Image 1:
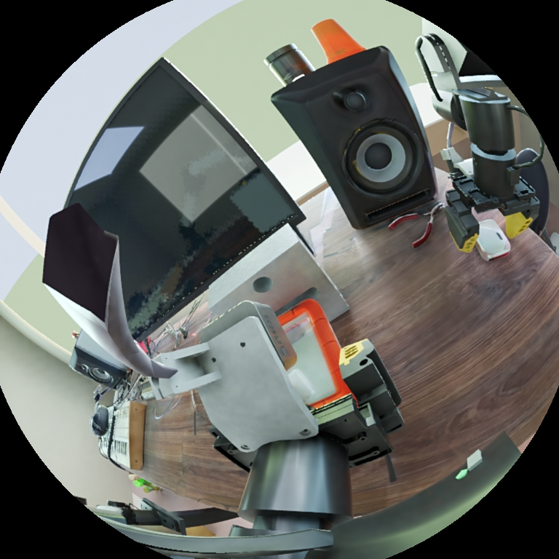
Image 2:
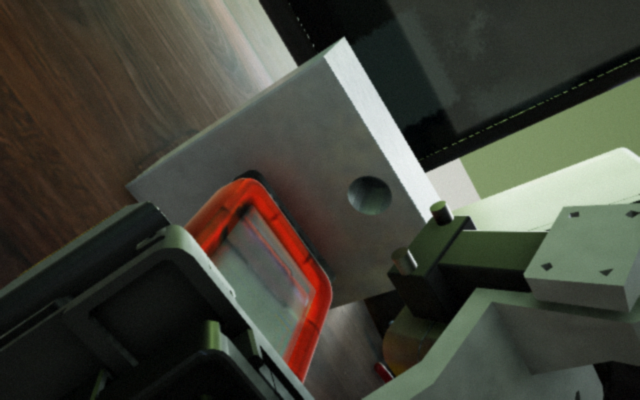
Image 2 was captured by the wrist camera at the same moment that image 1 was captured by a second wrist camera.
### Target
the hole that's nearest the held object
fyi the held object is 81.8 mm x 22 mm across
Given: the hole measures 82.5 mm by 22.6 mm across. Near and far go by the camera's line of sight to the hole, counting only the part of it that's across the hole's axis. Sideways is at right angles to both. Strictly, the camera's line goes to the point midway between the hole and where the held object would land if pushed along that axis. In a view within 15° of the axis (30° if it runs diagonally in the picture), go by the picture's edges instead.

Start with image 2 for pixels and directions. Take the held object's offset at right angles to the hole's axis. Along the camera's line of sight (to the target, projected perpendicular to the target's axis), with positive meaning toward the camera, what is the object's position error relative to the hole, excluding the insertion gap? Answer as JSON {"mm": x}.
{"mm": 10}
